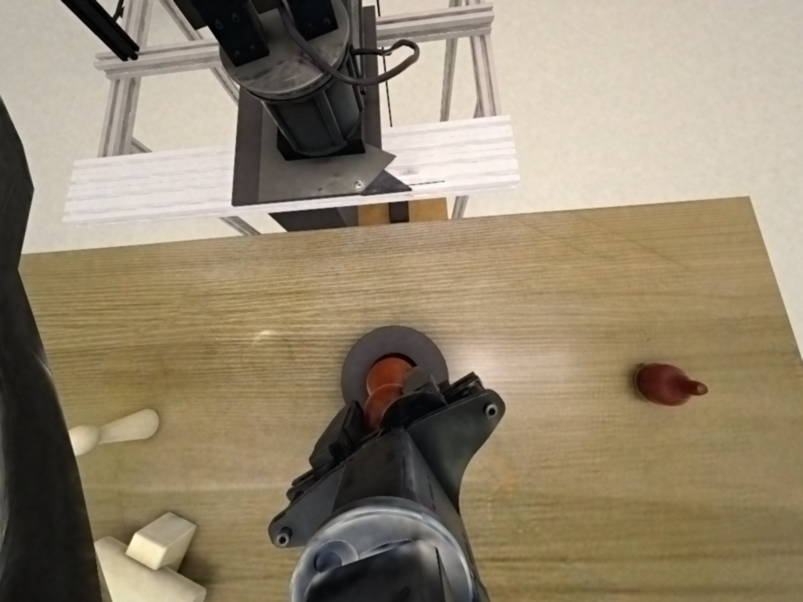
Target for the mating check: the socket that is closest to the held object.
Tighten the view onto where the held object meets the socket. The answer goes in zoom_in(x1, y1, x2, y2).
zoom_in(340, 320, 460, 440)
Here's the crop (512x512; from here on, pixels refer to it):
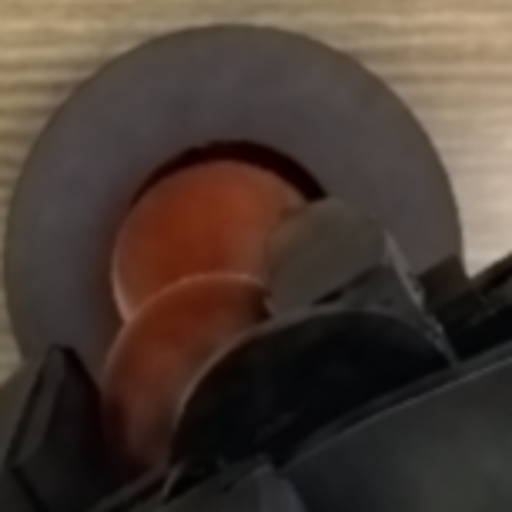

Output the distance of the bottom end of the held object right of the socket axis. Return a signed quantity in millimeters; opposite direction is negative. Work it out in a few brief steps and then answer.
Leading end at (222, 268), socket at (230, 255)
Gap along the axis ≈ 5.9 mm
Pushed straight in, it lands at (225, 265)
Its miss has a component of 4.6 px left
Scale that way ≈ 5.3 px/mm
Offset = 4.6 / 5.3 = 0.9 mm
Answer: -0.9

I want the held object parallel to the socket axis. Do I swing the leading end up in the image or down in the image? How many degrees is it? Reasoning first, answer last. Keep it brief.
Leading end at (222, 268)
30 mm back along its center line: (221, 327)
If it were straight, that would be at (202, 287)
The difference has a component of 40.5 px down in the image
At about 6.62 px/mm, that's 40.5 / 6.62 = 6.1 mm
Its tail end leans asin(6.1 / 30) = 12° that way, so its leading end points up in the image
Answer: down, 12°
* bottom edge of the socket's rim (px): (229, 374)
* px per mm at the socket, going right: 5.3
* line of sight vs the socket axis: 7°
